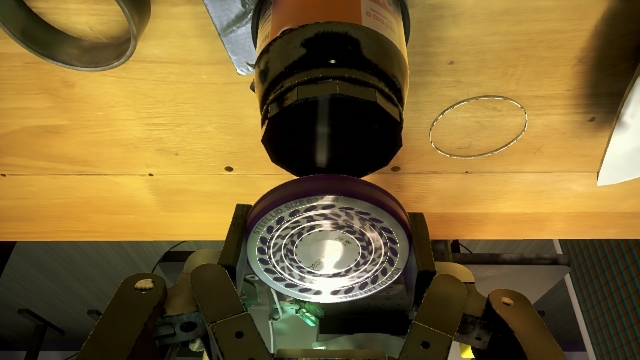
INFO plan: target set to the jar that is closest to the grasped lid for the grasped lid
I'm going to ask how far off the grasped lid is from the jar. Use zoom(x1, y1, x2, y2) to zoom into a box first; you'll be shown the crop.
zoom(180, 20, 480, 320)
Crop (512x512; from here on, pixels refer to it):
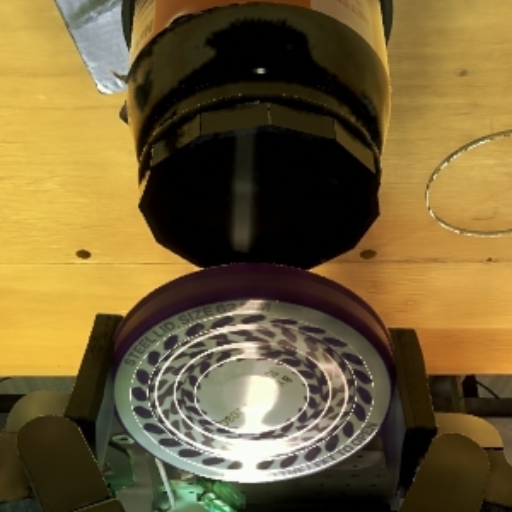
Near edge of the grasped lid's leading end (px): [249, 261]
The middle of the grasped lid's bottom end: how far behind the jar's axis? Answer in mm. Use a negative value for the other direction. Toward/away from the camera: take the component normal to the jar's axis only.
12.1
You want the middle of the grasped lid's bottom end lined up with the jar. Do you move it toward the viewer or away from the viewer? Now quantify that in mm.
12.1 mm toward
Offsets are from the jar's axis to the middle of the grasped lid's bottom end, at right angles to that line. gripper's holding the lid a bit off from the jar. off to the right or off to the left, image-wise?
to the left
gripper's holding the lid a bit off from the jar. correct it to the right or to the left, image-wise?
to the right
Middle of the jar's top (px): [260, 210]
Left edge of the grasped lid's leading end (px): [110, 371]
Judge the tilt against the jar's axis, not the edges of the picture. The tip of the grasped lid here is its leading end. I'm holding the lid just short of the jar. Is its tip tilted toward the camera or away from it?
Away from the camera.
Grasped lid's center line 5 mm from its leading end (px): [251, 386]
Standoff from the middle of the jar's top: 37.8 mm
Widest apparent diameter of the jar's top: 241 px
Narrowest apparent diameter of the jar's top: 151 px
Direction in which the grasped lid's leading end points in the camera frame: [0.01, -0.65, 0.76]
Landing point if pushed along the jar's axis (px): [250, 239]
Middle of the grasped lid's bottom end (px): [251, 370]
